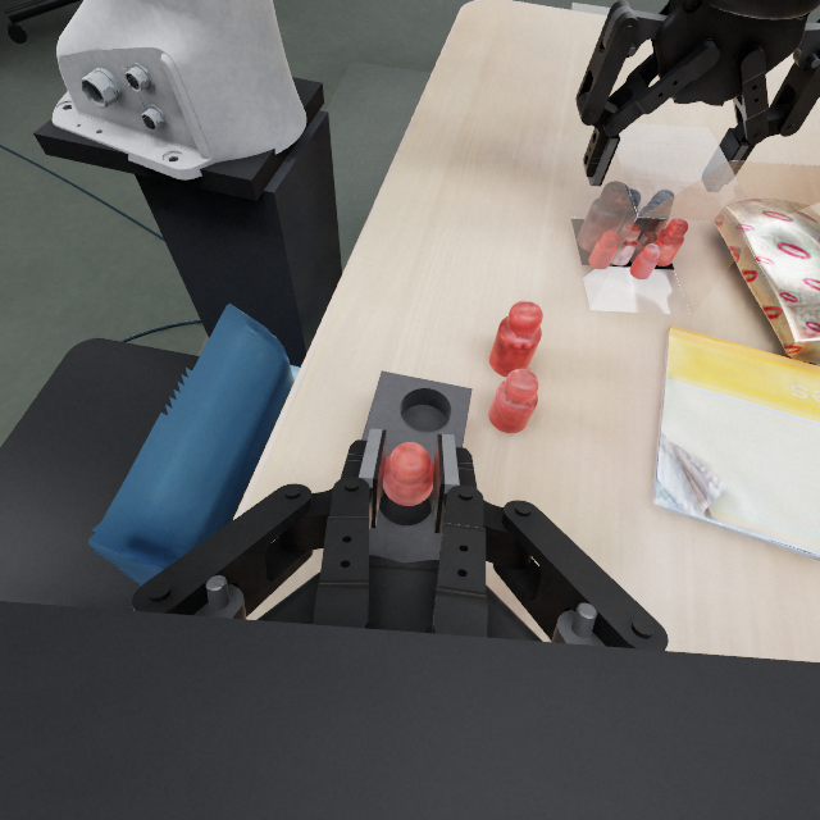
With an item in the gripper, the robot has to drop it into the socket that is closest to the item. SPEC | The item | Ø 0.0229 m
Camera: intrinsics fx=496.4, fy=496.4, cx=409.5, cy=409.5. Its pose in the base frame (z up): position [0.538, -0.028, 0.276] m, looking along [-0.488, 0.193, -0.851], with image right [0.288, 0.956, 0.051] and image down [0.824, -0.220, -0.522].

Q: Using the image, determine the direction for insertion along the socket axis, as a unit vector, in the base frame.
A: [0.00, 0.00, -1.00]

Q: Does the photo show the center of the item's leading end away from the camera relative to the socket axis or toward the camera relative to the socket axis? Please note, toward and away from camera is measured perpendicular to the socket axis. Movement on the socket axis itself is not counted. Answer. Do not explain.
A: toward

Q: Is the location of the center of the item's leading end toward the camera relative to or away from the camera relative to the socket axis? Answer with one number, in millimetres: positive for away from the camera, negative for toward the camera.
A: -3.0

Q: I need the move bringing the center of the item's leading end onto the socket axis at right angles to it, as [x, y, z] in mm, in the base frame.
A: [-2.8, 1.2, 0.0]

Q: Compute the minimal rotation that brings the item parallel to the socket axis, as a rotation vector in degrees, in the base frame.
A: [-2, -5, 0]

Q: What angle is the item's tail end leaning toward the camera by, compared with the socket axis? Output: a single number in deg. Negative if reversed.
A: +5

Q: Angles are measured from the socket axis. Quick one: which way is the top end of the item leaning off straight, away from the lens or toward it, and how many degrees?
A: Toward the lens, 5°

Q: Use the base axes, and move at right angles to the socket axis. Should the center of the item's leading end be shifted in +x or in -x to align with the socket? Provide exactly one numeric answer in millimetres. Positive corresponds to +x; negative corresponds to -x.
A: -2.8
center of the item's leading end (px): (408, 481)
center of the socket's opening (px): (406, 497)
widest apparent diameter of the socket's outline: 57 px
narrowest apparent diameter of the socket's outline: 54 px
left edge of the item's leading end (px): (382, 478)
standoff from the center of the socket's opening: 27.4 mm
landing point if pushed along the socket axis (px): (405, 503)
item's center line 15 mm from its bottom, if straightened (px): (409, 467)
